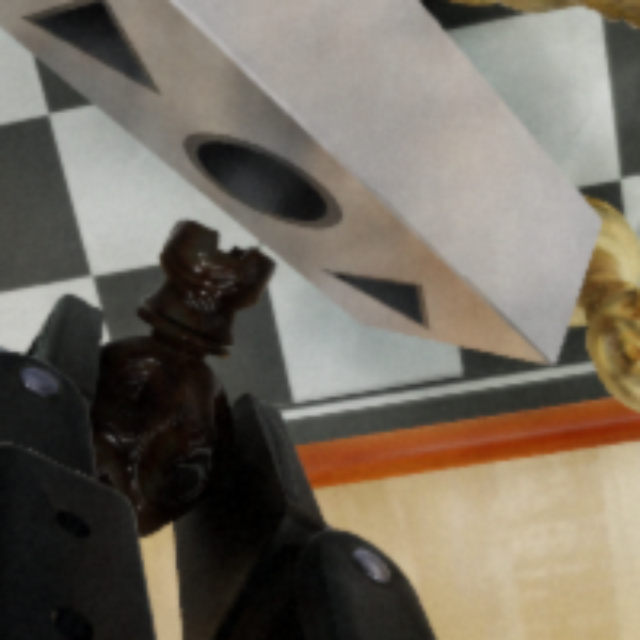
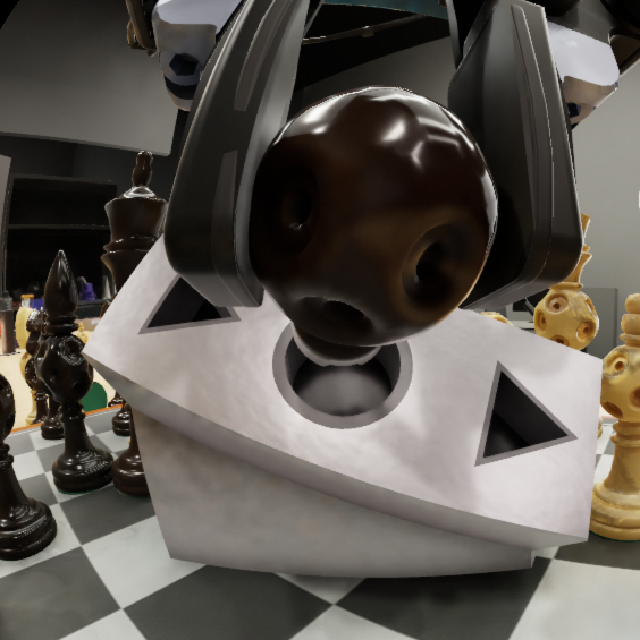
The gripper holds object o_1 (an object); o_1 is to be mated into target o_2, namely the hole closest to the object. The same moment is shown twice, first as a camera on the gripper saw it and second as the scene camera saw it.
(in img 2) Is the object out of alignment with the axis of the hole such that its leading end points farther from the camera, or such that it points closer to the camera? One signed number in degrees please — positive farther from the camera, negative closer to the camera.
10
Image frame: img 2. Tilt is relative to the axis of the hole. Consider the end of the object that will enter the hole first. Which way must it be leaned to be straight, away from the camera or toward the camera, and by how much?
Toward the camera, 10°
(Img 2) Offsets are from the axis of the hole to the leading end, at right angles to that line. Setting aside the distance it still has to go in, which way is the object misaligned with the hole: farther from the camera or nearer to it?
Farther
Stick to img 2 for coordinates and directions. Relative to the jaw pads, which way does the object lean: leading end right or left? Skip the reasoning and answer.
left
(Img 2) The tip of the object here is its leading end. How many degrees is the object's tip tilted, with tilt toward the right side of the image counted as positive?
-6°
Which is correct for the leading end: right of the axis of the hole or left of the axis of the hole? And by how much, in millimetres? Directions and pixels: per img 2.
1 mm left
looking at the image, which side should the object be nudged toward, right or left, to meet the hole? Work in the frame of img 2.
right
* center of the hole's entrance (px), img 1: (260, 182)
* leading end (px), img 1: (228, 238)
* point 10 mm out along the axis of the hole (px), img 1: (232, 238)
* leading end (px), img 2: (339, 322)
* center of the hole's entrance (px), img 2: (342, 360)
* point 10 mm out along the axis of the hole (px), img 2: (343, 332)
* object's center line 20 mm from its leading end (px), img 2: (357, 263)
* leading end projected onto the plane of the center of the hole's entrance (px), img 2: (338, 353)
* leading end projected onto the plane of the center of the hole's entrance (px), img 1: (259, 177)
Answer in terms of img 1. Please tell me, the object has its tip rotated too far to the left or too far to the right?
Too far to the left.
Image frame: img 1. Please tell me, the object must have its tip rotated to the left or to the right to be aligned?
To the right.
